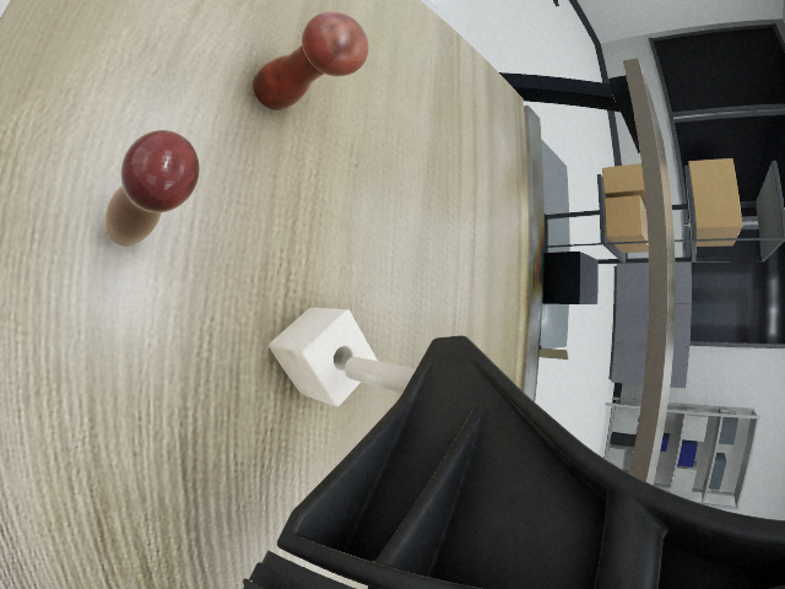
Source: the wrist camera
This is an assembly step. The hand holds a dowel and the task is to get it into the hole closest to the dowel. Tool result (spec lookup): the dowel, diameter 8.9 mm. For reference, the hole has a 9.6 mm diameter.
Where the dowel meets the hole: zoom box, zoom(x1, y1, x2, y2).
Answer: zoom(280, 280, 420, 420)
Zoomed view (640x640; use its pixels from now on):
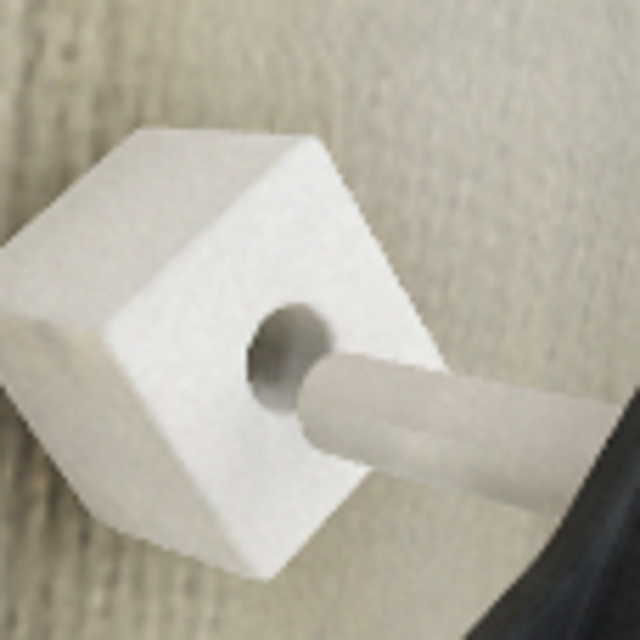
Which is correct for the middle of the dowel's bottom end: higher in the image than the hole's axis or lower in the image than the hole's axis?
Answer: Lower
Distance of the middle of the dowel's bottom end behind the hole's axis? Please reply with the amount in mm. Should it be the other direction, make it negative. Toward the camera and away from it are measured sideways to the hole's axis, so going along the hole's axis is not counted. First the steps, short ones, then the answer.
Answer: Leading end at (336, 402), hole at (295, 361)
Gap along the axis ≈ 10.6 mm
Pushed straight in, it lands at (258, 385)
Its miss has a component of 31.2 px toward the viewer
Scale that way ≈ 8.74 px/mm
Offset = 31.2 / 8.74 = 3.6 mm
=> -3.6
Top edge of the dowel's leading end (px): (348, 350)
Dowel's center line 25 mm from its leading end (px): (556, 455)
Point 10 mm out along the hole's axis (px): (369, 376)
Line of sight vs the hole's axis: 40 deg
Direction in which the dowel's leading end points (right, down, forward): [-0.71, -0.02, 0.70]
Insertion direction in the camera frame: [-0.72, -0.01, 0.69]
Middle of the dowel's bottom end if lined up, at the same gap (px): (374, 377)
